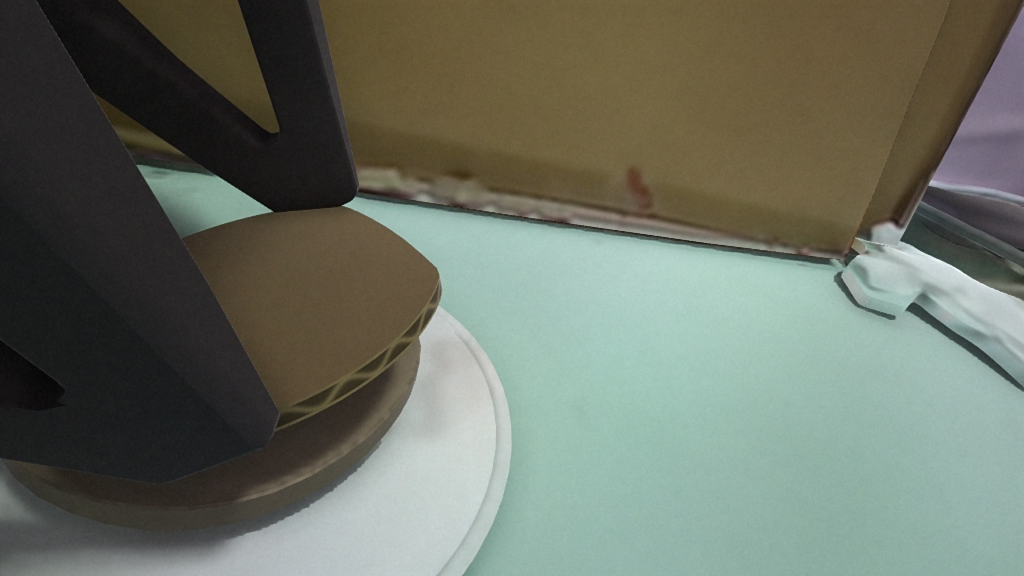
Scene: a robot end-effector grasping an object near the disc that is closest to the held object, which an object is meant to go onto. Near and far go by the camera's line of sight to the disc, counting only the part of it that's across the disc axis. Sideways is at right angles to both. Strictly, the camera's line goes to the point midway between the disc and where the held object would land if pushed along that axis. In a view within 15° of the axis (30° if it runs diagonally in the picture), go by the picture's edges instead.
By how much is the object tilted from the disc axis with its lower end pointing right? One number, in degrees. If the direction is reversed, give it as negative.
19
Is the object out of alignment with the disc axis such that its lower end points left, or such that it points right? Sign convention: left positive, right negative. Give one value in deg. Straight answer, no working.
-19
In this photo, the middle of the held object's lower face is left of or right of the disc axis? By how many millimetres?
2.5 mm right
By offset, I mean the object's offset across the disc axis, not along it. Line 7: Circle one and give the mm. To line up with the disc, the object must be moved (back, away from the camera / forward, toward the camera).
Back, away from the camera, 2.5 mm
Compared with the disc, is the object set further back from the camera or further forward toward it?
Further forward
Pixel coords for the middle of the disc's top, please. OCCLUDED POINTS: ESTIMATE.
(243, 343)
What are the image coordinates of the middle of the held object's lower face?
(261, 302)
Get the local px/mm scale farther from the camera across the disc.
4.3
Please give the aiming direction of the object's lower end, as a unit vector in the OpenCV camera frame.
[0.08, 0.82, 0.57]
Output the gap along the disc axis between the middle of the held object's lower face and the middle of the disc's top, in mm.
10.0
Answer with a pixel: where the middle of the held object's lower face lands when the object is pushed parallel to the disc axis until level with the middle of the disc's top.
(261, 353)
